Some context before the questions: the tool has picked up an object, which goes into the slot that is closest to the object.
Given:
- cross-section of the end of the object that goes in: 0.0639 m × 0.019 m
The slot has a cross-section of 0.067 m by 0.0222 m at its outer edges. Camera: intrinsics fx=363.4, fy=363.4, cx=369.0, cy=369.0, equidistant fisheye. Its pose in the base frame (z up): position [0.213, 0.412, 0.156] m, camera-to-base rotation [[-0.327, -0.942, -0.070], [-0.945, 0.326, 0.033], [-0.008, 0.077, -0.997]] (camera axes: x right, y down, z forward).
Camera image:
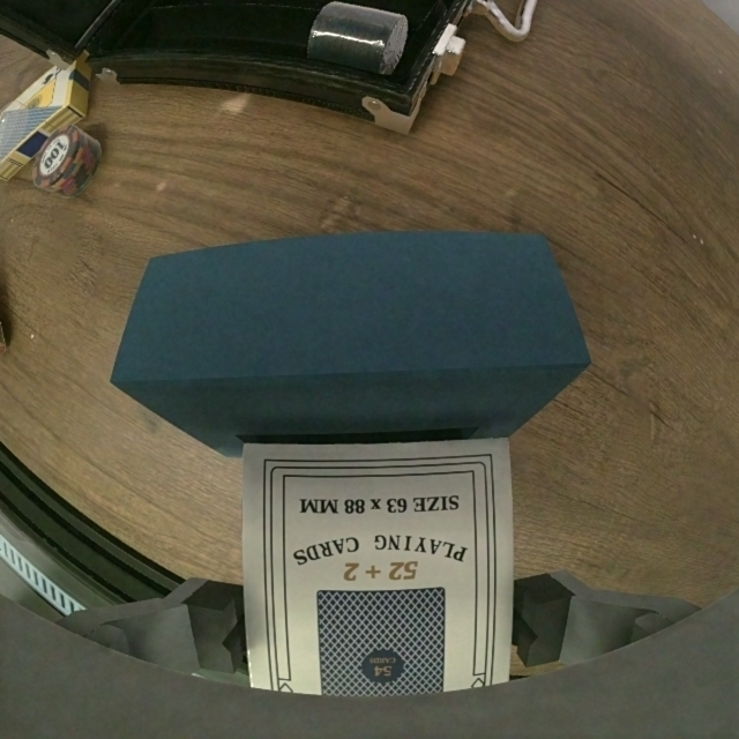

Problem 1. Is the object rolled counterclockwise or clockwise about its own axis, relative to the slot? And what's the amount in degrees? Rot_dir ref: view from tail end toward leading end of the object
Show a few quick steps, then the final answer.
Across its leading end, its midline runs from (254, 446) to (496, 442)
Matched to the slot, that would run from (255, 446) to (497, 441)
So it's rolled about 1° clockwise
Answer: 1° clockwise
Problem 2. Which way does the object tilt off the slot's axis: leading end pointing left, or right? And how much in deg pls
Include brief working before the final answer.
Leading end at (376, 447)
50 mm back along its center line: (379, 635)
If it were straight, that would be at (383, 642)
The difference has a component of 3.0 px left
At about 4.09 px/mm, that's 3.0 / 4.09 = 0.7 mm
Its tail end leans asin(0.7 / 50) = 1° that way, so its leading end points right
Answer: 1° right
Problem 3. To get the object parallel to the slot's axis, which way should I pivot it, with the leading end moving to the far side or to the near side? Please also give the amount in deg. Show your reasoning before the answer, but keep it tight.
If it were straight, the object would be seen about 77° from end-on
It's seen about 83° from end-on
Its tail end leans 83 - 77 = 6° to the far side, so its leading end points to the near side
Answer: 6° to the far side
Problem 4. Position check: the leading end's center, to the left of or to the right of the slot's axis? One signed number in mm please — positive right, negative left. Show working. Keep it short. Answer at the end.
Leading end at (376, 447), slot at (357, 443)
Gap along the axis ≈ 4.3 mm
Pushed straight in, it lands at (375, 431)
Its miss has a component of 18.5 px right
Scale that way ≈ 3.66 px/mm
Offset = 18.5 / 3.66 = 5.1 mm
Answer: +5.1
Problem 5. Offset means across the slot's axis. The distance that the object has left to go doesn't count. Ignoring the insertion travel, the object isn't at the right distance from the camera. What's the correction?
Move it farther from the camera.
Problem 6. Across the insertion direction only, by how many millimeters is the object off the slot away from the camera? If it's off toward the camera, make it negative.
-12.3 mm
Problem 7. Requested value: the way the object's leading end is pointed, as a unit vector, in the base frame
[0.87, -0.28, -0.40]
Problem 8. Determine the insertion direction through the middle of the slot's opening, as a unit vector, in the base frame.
[0.83, -0.25, -0.50]
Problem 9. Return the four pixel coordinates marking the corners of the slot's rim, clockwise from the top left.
(233, 434), (480, 426), (462, 446), (258, 452)
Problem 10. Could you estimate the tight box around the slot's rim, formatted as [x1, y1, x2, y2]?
[233, 426, 480, 452]
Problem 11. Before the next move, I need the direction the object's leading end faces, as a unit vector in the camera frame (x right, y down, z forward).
[-0.02, -0.95, 0.33]
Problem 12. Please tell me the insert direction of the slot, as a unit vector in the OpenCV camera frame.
[-0.03, -0.90, 0.43]
